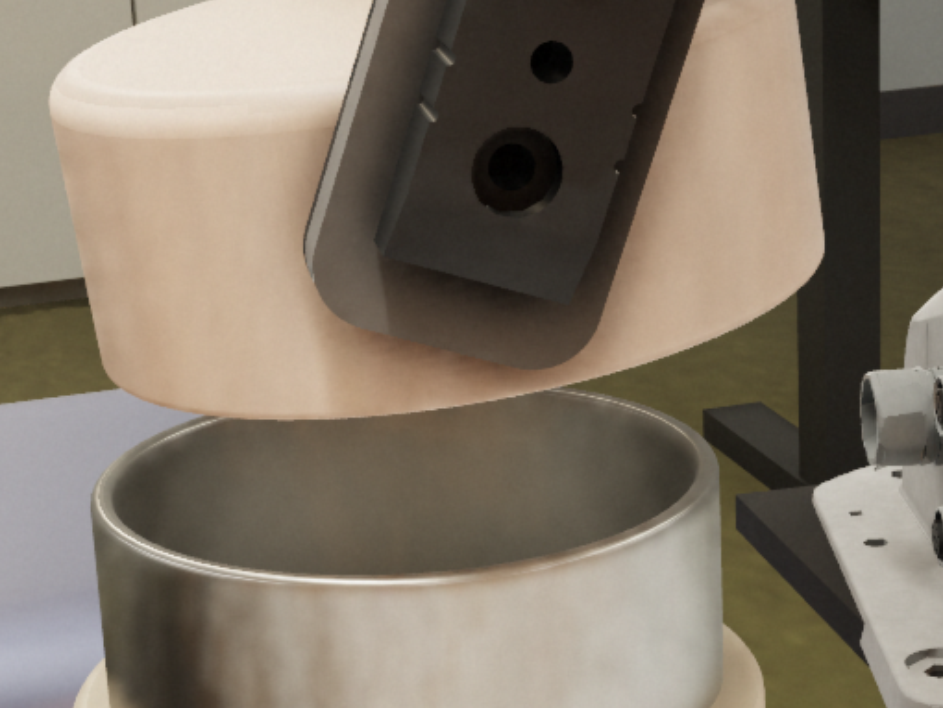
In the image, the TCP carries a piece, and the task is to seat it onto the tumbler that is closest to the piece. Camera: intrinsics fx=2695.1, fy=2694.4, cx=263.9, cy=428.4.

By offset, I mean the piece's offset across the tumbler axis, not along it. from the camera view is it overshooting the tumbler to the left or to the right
to the right
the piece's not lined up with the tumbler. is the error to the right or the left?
to the right
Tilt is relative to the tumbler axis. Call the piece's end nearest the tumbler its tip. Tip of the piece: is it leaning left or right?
Right.
